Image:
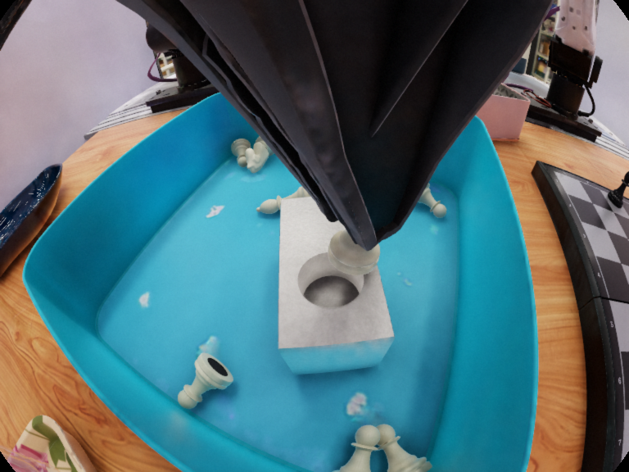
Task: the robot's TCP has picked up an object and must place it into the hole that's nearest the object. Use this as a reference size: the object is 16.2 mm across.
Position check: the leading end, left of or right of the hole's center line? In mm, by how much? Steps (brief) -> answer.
Leading end at [352, 256], hole at [330, 278]
Gap along the axis ≈ 4.1 mm
Pushed straight in, it lands at [352, 263]
Its miss has a component of 21.1 px right
Scale that way ≈ 3.07 px/mm
Offset = 21.1 / 3.07 = 6.9 mm
=> Right, 6.9 mm

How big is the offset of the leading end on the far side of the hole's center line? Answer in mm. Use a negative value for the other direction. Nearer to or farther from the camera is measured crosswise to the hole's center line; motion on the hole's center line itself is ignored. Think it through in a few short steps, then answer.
Leading end at [352, 256], hole at [330, 278]
Gap along the axis ≈ 4.1 mm
Pushed straight in, it lands at [352, 263]
Its miss has a component of 14.9 px farther from the camera
Scale that way ≈ 2.54 px/mm
Offset = 14.9 / 2.54 = 5.9 mm
=> +5.9

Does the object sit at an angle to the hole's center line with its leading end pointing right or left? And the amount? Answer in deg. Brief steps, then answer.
Leading end at [352, 256]
10 mm back along its center line: [359, 232]
If it were straight, that would be at [354, 235]
The difference has a component of 5.1 px right
At about 3.41 px/mm, that's 5.1 / 3.41 = 1.5 mm
Its rear end leans asin(1.5 / 10) = 9° that way, so its leading end points left
=> Left, 9°
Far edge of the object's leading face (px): [352, 238]
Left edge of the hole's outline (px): [297, 277]
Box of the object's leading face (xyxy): [327, 238, 377, 276]
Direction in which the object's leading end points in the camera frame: [-0.09, 0.73, 0.67]
